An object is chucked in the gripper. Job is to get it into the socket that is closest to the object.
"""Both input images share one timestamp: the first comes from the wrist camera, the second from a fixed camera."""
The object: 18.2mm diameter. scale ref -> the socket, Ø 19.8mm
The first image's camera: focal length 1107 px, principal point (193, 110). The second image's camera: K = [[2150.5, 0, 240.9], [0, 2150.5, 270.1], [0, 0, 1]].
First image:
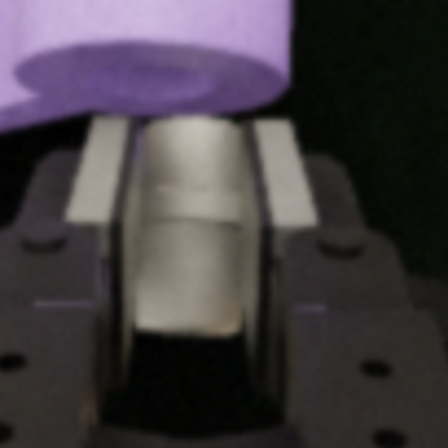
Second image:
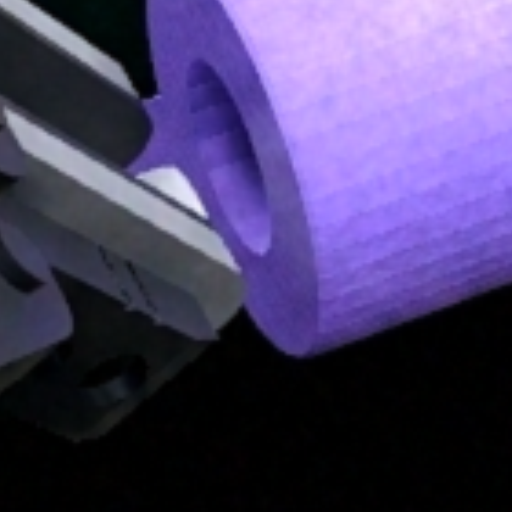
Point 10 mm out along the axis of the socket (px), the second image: (132, 190)
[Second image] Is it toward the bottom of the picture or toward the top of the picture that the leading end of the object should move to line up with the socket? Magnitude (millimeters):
6.5 mm up
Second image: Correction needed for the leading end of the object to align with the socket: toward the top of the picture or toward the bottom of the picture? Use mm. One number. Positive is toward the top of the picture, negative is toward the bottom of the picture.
6.5
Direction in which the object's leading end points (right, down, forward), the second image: [0.91, -0.32, 0.25]
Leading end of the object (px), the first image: (194, 128)
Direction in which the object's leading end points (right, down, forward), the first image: [0.03, -0.96, 0.26]
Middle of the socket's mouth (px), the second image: (228, 157)
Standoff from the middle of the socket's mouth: 6.2 mm
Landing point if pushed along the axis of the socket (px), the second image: (257, 218)
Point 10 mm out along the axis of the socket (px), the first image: (148, 149)
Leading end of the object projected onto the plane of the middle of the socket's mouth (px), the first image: (195, 88)
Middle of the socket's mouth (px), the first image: (150, 83)
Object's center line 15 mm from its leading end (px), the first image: (191, 227)
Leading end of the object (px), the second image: (197, 239)
